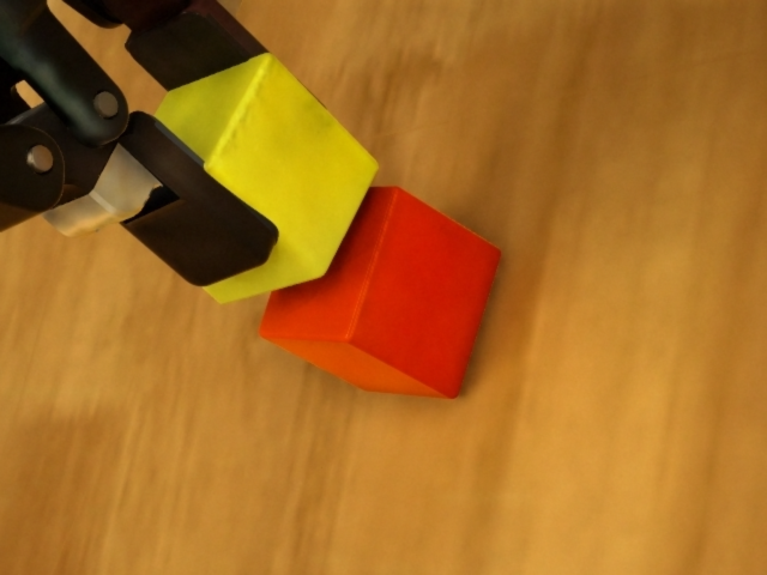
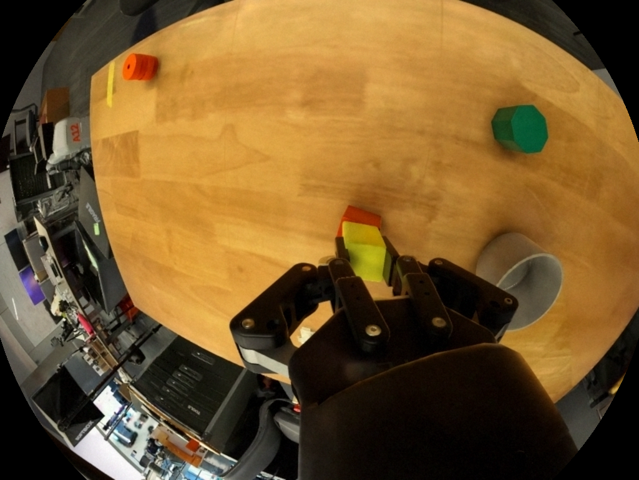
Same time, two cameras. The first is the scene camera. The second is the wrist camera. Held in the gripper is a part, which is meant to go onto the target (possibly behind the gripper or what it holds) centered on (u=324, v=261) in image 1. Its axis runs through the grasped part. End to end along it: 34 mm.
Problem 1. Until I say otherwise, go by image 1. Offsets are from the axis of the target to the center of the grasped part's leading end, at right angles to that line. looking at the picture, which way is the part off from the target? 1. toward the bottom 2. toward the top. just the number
2
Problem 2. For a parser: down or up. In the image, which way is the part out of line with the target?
up
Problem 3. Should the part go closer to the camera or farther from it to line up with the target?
Closer
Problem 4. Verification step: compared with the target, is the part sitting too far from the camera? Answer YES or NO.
YES
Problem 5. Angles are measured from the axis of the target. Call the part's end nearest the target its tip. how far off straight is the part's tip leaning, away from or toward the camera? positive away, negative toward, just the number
-6°
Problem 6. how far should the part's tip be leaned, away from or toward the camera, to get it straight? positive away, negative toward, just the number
+6°
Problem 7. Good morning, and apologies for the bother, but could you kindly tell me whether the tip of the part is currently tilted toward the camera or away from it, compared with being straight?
Toward
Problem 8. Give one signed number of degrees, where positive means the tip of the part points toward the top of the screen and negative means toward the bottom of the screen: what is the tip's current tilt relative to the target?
-13
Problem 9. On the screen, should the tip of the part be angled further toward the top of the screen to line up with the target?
Yes
